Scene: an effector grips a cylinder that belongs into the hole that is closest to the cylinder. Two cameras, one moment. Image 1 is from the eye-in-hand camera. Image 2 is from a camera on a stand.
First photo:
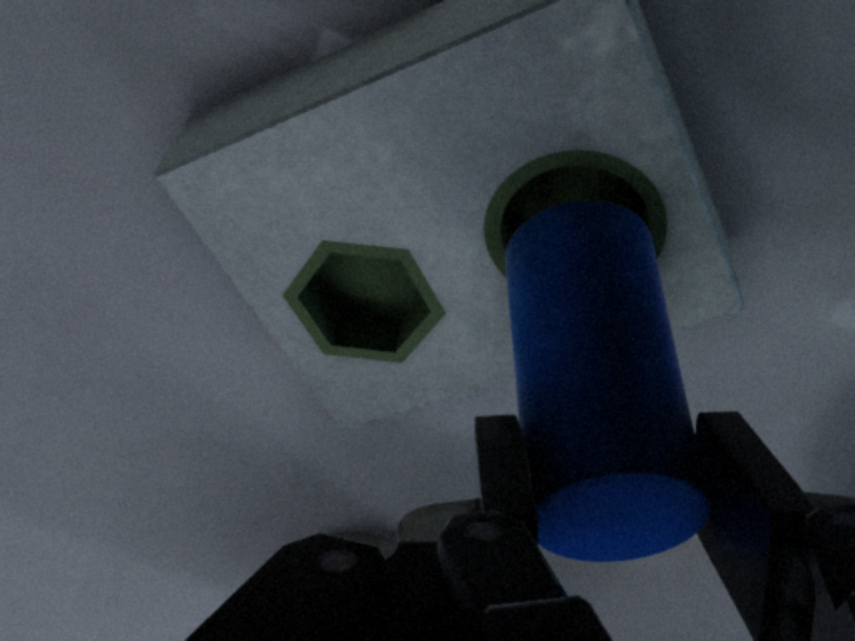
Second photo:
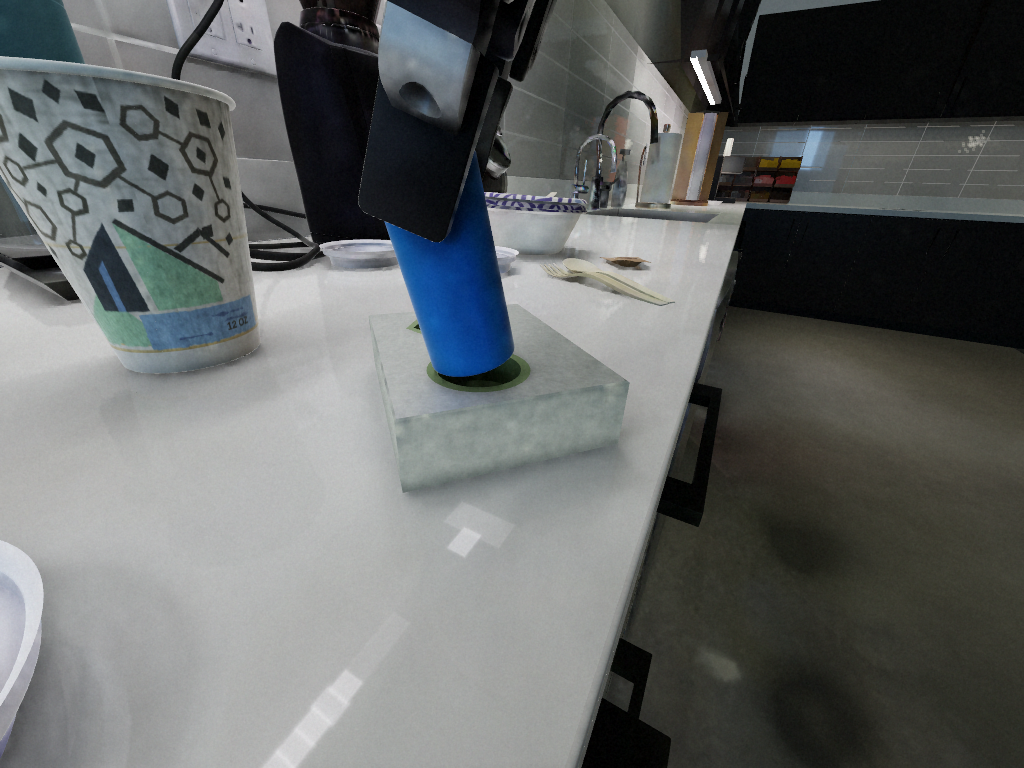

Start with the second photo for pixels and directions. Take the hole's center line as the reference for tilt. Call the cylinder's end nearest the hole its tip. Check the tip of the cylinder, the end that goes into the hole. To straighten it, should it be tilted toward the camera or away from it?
Toward the camera
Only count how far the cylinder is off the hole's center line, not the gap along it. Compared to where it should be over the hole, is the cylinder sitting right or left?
left
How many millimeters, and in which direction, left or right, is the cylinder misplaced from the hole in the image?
2 mm, left
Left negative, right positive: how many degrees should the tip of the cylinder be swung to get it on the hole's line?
-12.4°
